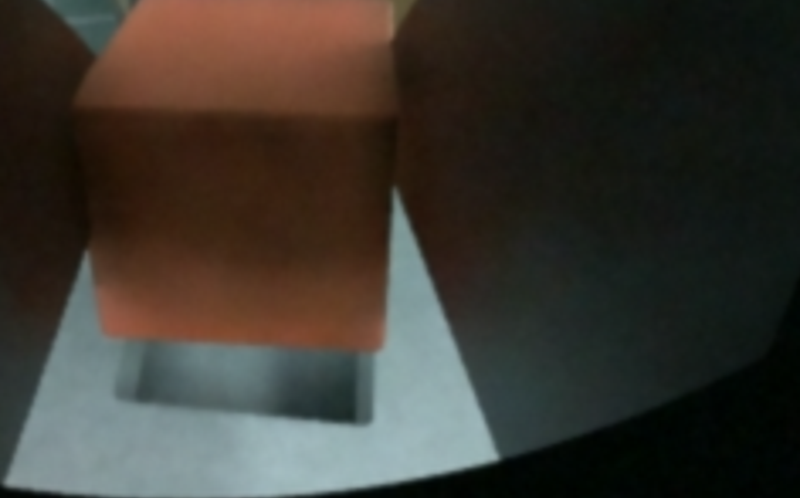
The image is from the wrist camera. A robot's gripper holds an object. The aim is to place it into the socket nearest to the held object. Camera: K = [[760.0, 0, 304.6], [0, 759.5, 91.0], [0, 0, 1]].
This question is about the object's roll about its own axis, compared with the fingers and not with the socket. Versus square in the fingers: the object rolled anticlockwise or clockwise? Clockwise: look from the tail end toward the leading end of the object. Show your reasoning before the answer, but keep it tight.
Across its leading end, its midline runs from [136, 248] to [382, 260]
Square in the fingers, that would run from [133, 260] to [381, 248]
So it's rolled about 8° clockwise
=> clockwise
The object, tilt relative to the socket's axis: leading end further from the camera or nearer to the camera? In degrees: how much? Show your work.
If it were straight, the object would be seen about 28° from end-on
It's seen about 49° from end-on
Its tail end leans 49 - 28 = 21° further from the camera, so its leading end points nearer to the camera
=> nearer, 21 degrees
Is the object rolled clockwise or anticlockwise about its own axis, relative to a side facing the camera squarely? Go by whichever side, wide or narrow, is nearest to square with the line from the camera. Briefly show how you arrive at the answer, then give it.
Across its leading end, its midline runs from [136, 248] to [382, 260]
Square to the camera, that would run from [133, 261] to [381, 247]
So it's rolled about 9° clockwise
=> clockwise
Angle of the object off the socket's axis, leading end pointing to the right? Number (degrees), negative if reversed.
5
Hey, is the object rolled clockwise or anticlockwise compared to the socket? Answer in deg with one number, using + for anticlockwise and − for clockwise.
-1
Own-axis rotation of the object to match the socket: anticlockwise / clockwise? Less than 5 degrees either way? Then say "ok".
ok
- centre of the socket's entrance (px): [257, 292]
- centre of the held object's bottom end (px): [258, 254]
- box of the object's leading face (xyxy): [99, 179, 384, 356]
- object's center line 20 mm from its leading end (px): [253, 136]
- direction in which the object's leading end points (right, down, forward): [0.00, 0.88, 0.48]
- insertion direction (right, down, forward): [-0.08, 0.65, 0.76]
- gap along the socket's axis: 12.6 mm
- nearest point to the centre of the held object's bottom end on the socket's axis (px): [260, 253]
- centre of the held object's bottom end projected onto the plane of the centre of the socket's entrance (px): [255, 293]
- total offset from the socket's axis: 0.4 mm
